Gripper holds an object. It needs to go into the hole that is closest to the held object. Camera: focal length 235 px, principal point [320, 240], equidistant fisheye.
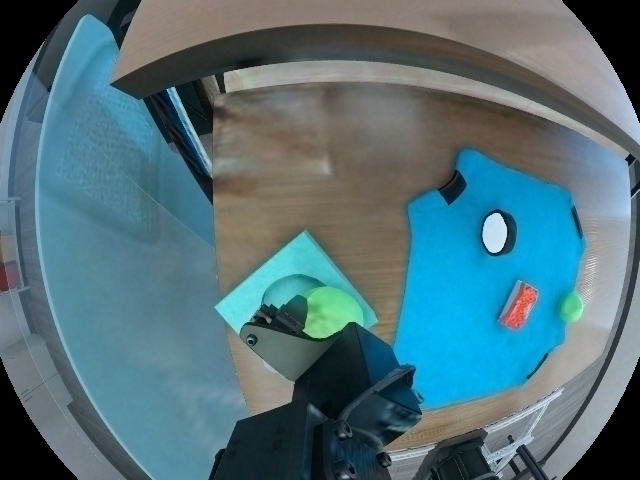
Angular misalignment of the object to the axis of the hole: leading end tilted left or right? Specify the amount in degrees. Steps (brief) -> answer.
Leading end at [324, 322]
20 mm back along its center line: [323, 334]
If it were straight, that would be at [323, 334]
The difference has a component of 0.2 px right
At about 1.34 px/mm, that's 0.2 / 1.34 = 0.1 mm
Its tail end leans asin(0.1 / 20) = 0° that way
Final answer: 0°
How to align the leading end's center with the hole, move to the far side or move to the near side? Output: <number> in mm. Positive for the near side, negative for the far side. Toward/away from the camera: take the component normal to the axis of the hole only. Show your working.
Leading end at [324, 322], hole at [298, 313]
Gap along the axis ≈ 2.7 mm
Pushed straight in, it lands at [324, 321]
Its miss has a component of 4.3 px to the far side
Scale that way ≈ 1.06 px/mm
Offset = 4.3 / 1.06 = 4.1 mm
Final answer: 4.1
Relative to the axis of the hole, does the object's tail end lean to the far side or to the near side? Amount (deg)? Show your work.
If it were straight, the object would be seen about 28° from end-on
It's seen about 26° from end-on
Its tail end leans 28 - 26 = 2° to the near side, so its leading end points to the far side
Final answer: 2° to the near side
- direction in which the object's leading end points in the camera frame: [0.02, -0.10, 0.99]
